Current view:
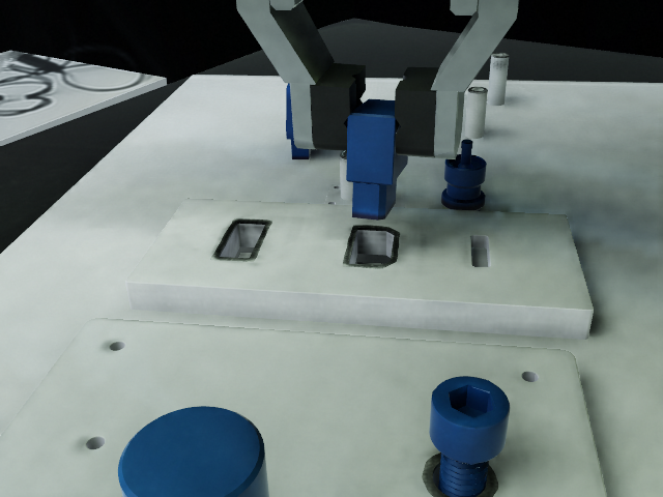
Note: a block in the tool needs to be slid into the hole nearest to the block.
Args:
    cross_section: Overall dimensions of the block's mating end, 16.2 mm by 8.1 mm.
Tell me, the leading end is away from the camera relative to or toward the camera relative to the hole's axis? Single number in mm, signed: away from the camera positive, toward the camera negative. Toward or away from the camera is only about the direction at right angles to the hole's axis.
-5.6

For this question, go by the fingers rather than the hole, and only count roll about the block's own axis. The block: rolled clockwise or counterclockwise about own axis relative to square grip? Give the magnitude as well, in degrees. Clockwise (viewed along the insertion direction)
Clockwise, 1°

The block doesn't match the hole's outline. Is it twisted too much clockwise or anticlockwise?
clockwise

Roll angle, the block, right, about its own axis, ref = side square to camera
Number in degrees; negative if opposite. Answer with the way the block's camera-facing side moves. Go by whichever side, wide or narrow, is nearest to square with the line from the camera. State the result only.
-12

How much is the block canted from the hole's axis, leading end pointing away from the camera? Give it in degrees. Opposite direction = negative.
-8

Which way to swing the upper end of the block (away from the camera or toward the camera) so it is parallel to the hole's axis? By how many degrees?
Toward, 8°

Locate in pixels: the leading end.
(375, 209)

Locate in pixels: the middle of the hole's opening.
(372, 245)

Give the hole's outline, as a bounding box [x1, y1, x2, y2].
[349, 227, 394, 265]

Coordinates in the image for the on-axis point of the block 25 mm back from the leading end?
(378, 112)

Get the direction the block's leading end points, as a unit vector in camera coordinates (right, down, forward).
[-0.02, 0.93, 0.37]

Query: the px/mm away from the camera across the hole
1.8

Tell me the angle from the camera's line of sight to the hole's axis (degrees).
60°

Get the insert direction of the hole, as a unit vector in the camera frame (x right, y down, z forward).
[0.03, 0.87, 0.50]

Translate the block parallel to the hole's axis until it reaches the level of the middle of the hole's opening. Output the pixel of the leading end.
(374, 256)
